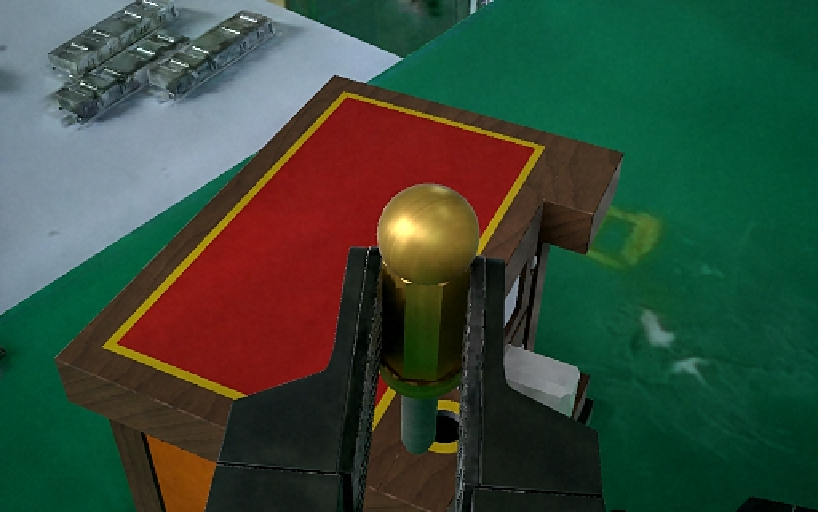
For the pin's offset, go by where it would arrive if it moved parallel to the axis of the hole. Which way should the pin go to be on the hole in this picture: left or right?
right
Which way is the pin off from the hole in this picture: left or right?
left
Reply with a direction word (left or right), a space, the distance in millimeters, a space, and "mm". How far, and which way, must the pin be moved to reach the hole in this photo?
right 5 mm
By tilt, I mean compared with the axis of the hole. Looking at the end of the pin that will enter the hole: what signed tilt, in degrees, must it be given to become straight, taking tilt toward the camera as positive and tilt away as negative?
5°
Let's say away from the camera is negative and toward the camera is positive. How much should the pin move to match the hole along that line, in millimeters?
-14 mm
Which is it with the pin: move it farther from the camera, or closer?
Move it farther from the camera, 14 mm.
